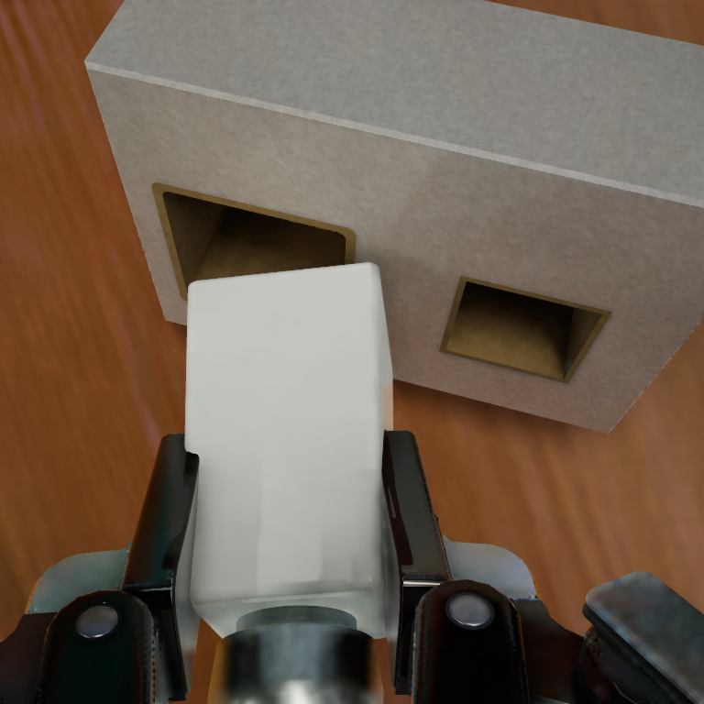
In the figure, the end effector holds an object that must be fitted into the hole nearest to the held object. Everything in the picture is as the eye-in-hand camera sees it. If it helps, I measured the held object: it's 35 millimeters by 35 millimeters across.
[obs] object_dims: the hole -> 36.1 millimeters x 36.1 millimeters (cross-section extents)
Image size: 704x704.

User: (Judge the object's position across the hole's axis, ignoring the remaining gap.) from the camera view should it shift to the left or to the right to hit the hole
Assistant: to the left
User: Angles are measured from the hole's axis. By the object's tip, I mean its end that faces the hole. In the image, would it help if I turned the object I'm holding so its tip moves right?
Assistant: Yes
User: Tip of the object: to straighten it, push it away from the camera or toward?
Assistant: Toward
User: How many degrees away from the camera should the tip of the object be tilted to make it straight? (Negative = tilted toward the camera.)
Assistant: -9°
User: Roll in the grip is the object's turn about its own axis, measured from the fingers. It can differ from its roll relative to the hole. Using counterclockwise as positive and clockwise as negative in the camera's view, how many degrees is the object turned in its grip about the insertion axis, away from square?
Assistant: +9°
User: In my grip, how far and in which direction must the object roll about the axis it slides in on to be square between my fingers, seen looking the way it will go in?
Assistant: 9° clockwise
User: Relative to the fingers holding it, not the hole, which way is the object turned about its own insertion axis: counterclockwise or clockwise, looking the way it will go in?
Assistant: Counterclockwise
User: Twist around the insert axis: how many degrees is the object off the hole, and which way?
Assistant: 10°, counterclockwise
